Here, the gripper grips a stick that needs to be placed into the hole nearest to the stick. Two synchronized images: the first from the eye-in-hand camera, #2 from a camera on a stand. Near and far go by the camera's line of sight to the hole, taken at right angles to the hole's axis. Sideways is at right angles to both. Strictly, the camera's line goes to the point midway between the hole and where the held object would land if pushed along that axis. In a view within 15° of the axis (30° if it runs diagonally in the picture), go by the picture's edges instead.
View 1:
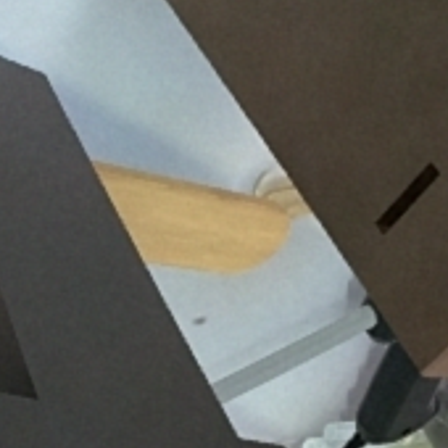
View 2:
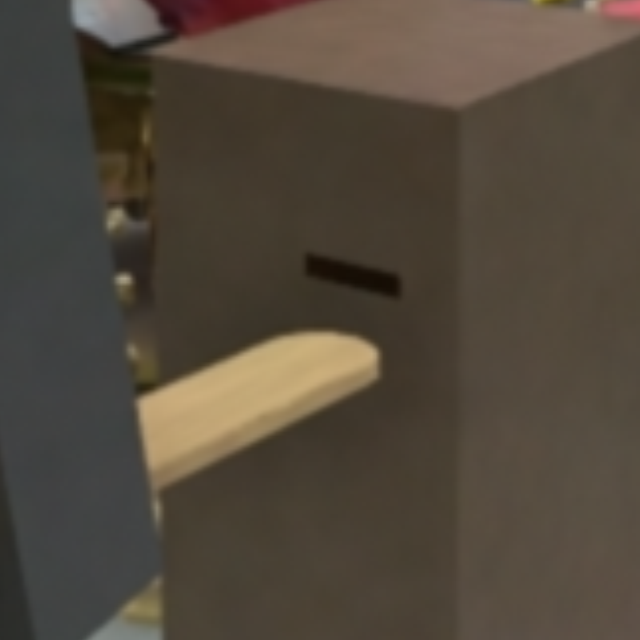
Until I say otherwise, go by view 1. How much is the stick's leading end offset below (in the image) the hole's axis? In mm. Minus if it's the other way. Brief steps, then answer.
Leading end at (278, 243), hole at (407, 199)
Gap along the axis ≈ 15.8 mm
Pushed straight in, it lands at (354, 259)
Its miss has a component of 71.2 px down in the image
Scale that way ≈ 7.62 px/mm
Offset = 71.2 / 7.62 = 9.3 mm
Answer: 9.3

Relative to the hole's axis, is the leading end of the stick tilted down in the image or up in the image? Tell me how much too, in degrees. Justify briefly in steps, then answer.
Leading end at (278, 243)
20 mm back along its center line: (159, 222)
If it were straight, that would be at (157, 217)
The difference has a component of 4.4 px down in the image
At about 9.27 px/mm, that's 4.4 / 9.27 = 0.5 mm
Its tail end leans asin(0.5 / 20) = 1° that way, so its leading end points up in the image
Answer: Up, 1°

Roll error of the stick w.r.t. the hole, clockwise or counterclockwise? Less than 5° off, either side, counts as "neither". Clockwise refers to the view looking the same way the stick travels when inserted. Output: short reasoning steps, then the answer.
Across its leading end, its midline runs from (260, 264) to (296, 221)
Matched to the hole, that would run from (259, 263) to (296, 221)
So it's rolled about 2° counterclockwise
Answer: neither

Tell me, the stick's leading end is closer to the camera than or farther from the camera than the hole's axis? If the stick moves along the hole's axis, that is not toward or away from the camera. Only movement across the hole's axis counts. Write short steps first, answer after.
View 1: leading end at (278, 243), hole at (407, 199)
View 2: leading end at (352, 345), hole at (351, 275)
Let g be the gap along the axis, d the offset away from view 1's camera, and s the offset downward in view 1
s ≈ 9.3 mm
In view 1 it looks 13.4 mm out along the axis: 0.58 g + 0.82 d - 0.05 s = 13.4
In view 2 it looks 5.6 mm across the axis (down is positive): 1.0 d - 0.03 s = 5.6
Solving: g = 15.6 mm, d = 5.9 mm
Answer: Farther
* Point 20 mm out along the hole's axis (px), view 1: (311, 169)
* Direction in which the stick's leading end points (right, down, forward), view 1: [0.69, 0.16, 0.70]
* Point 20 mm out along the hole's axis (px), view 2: (227, 335)
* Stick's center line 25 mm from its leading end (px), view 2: (177, 427)
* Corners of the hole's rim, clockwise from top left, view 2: (304, 252), (400, 275), (400, 299), (304, 275)
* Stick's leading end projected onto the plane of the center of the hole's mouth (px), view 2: (447, 295)

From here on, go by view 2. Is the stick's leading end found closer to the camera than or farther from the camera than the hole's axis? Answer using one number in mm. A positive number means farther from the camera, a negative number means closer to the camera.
-9.4

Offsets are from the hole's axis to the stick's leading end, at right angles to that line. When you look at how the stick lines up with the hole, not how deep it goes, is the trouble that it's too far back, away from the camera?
No
